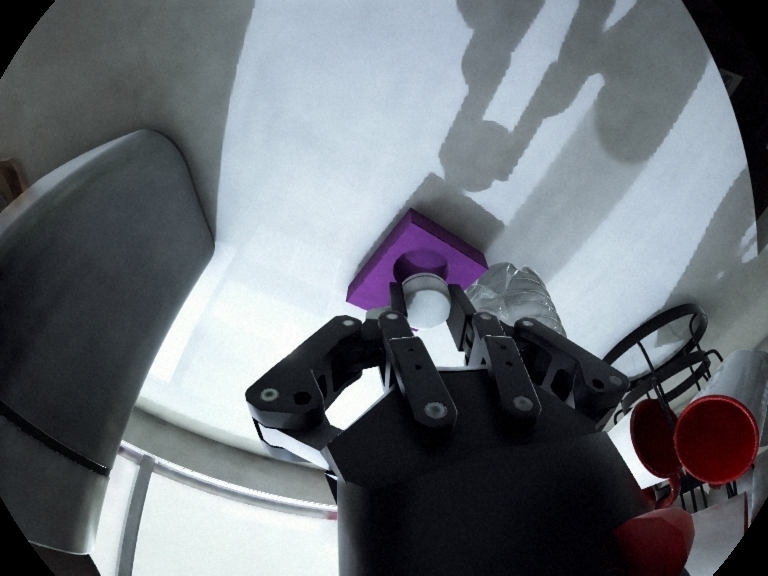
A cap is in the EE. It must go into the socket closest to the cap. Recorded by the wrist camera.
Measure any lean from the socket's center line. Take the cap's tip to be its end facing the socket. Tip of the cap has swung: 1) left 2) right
1
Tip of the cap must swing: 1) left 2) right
2
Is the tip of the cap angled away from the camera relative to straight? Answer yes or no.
yes
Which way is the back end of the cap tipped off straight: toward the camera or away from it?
The back end is tipped toward the camera.
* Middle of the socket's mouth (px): (421, 271)
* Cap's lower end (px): (423, 295)
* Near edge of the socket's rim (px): (419, 248)
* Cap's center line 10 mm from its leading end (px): (425, 305)
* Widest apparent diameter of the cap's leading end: 52 px
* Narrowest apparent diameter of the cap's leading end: 42 px
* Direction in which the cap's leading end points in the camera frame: [0.00, -0.54, 0.84]
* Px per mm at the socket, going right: 1.6
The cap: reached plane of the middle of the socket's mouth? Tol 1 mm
No
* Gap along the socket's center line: 21.8 mm
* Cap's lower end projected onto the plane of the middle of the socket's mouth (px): (421, 270)
